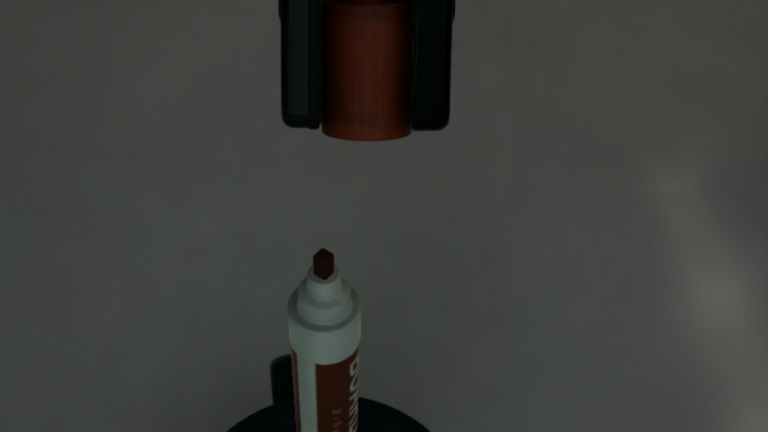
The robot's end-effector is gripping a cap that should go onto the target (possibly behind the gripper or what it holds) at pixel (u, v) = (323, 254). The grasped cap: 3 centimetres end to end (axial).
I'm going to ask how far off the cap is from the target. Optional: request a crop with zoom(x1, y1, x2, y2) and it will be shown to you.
zoom(190, 10, 530, 350)
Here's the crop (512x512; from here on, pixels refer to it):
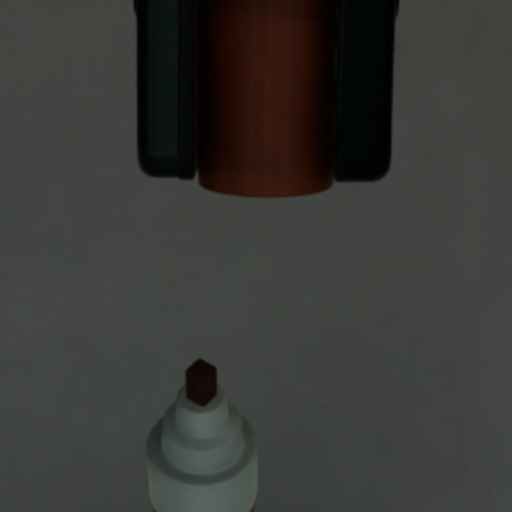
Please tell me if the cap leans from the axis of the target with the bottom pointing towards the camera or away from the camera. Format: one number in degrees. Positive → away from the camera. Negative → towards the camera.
-25.6
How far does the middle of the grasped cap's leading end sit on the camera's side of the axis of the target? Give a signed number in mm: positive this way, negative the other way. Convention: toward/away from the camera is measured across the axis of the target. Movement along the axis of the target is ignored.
-0.2
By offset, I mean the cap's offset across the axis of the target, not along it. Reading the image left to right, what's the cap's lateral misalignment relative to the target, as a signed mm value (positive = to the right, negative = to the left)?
+9.2 mm
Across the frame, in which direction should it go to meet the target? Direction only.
left
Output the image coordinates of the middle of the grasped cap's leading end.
x=265, y=184
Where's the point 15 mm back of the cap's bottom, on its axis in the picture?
x=266, y=71
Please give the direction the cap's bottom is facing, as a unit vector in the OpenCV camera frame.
[-0.01, 0.96, 0.29]
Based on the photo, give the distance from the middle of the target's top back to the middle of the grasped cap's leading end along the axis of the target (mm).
34.8
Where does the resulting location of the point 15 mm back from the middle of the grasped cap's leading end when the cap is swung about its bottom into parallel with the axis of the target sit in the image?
x=268, y=89
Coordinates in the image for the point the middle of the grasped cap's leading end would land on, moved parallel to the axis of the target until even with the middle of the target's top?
x=261, y=367
